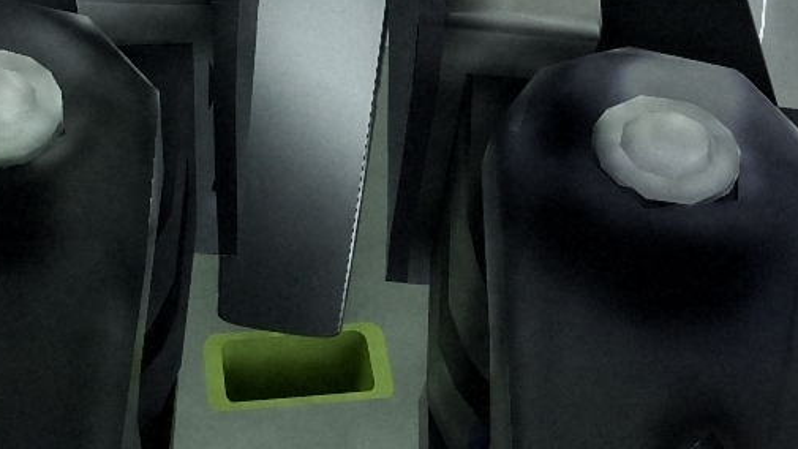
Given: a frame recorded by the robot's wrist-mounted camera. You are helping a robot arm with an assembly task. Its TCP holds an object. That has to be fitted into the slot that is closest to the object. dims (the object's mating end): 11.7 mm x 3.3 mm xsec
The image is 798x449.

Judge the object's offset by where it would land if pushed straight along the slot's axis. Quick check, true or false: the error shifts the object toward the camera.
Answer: True
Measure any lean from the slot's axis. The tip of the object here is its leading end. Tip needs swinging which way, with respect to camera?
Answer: Away from the camera.
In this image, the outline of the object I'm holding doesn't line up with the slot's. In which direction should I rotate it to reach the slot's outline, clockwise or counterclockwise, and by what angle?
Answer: Counterclockwise, 14°.
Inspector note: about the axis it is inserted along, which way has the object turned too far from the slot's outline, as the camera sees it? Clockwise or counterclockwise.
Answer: clockwise
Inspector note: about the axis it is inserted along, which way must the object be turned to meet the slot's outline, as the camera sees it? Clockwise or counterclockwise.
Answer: counterclockwise
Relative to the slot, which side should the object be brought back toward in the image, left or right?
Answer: Right
